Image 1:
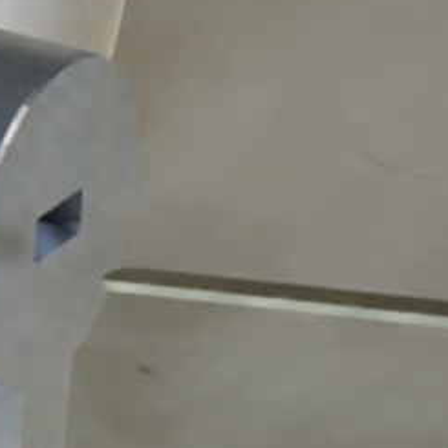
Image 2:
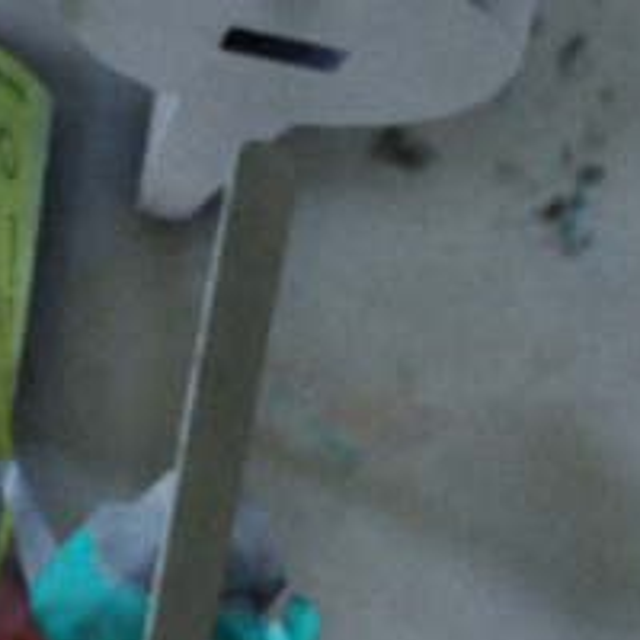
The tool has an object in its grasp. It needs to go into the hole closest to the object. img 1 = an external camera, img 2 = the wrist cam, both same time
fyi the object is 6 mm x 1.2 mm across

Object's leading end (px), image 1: (109, 277)
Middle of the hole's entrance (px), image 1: (58, 225)
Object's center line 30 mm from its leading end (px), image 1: (367, 305)
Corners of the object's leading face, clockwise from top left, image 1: (94, 278), (122, 266), (123, 277), (95, 289)
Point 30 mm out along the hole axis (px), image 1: (318, 298)
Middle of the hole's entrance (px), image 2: (283, 50)
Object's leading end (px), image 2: (269, 145)
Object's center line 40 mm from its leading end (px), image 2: (184, 604)
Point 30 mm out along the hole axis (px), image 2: (209, 433)
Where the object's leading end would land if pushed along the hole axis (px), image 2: (283, 73)
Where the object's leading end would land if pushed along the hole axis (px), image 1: (62, 264)

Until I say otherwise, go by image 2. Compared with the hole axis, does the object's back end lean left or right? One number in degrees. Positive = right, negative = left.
1

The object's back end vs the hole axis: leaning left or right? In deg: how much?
Right, 1°

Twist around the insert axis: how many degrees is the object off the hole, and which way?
8°, clockwise

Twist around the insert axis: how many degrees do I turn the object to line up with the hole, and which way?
8°, counterclockwise

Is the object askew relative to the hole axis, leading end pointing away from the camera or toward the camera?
Away

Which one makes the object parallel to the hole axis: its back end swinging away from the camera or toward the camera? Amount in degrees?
Away, 10°

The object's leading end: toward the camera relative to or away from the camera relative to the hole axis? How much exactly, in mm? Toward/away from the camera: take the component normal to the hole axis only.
Away, 5.1 mm

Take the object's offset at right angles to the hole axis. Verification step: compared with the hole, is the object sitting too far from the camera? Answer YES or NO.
YES

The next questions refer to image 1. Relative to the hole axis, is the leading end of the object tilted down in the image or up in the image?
Down
